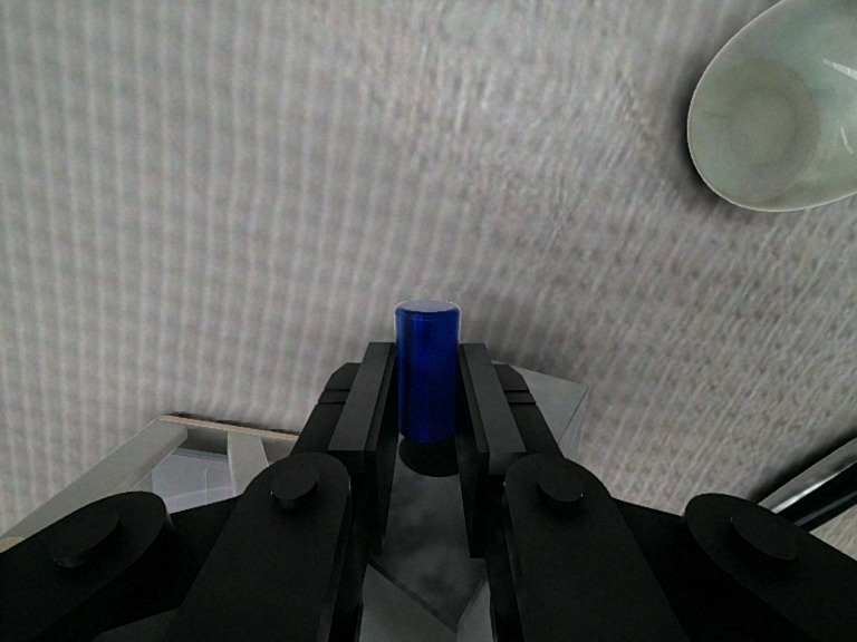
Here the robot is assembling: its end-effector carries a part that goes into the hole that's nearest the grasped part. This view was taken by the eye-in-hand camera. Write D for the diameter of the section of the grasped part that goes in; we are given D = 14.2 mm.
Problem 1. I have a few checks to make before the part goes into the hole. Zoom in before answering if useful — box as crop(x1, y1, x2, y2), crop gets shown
crop(280, 250, 540, 510)
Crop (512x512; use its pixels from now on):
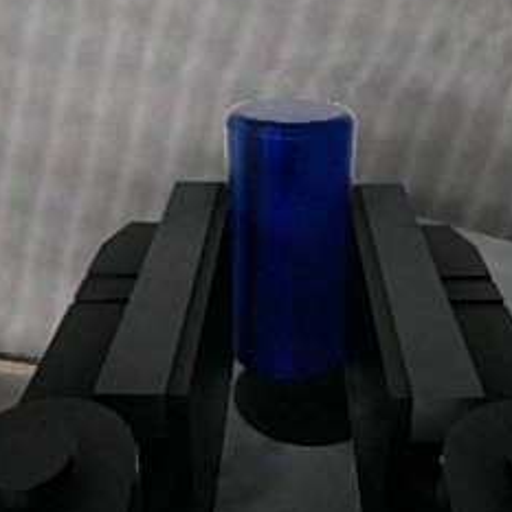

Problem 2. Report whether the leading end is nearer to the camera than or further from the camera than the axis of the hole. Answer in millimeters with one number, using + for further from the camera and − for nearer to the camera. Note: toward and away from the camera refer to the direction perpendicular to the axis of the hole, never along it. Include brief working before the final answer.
Leading end at x=287, y=344, hole at x=308, y=392
Gap along the axis ≈ 7.1 mm
Pushed straight in, it lands at x=285, y=393
Its miss has a component of 2.0 px nearer to the camera
Scale that way ≈ 5.07 px/mm
Offset = 2.0 / 5.07 = 0.4 mm
Answer: -0.4

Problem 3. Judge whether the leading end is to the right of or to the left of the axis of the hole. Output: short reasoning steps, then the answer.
Leading end at x=287, y=344, hole at x=308, y=392
Gap along the axis ≈ 7.1 mm
Pushed straight in, it lands at x=285, y=393
Its miss has a component of 22.7 px to the left
Scale that way ≈ 7.83 px/mm
Offset = 22.7 / 7.83 = 2.9 mm
Answer: left

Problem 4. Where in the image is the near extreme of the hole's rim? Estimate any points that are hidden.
x=308, y=446

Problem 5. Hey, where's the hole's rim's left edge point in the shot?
x=233, y=388

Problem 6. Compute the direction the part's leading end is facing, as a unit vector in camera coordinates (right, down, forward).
[-0.01, 0.96, 0.27]

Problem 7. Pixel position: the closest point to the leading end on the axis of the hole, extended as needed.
x=310, y=344

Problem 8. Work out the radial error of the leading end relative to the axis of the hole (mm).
2.9 mm
